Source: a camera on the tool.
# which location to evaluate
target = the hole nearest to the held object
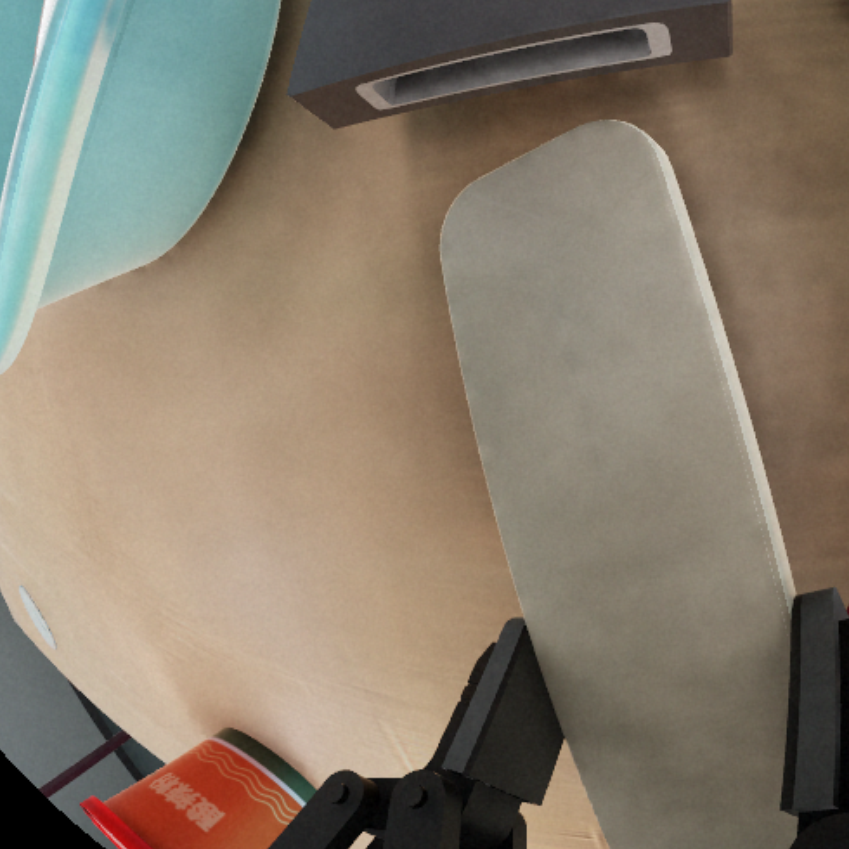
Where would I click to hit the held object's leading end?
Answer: [532, 156]
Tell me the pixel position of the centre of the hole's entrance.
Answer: [503, 67]
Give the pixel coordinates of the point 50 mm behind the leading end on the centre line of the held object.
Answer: [595, 414]
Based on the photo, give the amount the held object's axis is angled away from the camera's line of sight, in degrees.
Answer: 62°
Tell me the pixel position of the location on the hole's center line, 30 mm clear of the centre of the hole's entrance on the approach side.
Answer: [499, 230]
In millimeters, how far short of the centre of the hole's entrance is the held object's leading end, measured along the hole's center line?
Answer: 9.9 mm
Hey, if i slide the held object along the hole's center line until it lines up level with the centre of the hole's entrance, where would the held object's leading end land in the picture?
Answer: [532, 112]
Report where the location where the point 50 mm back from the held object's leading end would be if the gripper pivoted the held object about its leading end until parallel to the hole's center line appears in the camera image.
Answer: [538, 422]
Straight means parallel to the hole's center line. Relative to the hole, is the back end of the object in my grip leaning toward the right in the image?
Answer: Yes
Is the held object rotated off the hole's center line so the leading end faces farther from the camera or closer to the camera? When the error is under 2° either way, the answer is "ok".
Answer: farther
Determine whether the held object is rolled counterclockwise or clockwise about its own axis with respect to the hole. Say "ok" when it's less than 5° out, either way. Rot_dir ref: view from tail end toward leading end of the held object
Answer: counterclockwise
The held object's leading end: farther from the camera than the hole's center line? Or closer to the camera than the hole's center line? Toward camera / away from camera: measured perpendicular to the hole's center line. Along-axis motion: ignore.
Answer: farther
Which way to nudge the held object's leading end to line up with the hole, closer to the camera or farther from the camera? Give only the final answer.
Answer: closer
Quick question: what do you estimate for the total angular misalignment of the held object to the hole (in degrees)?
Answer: 12°
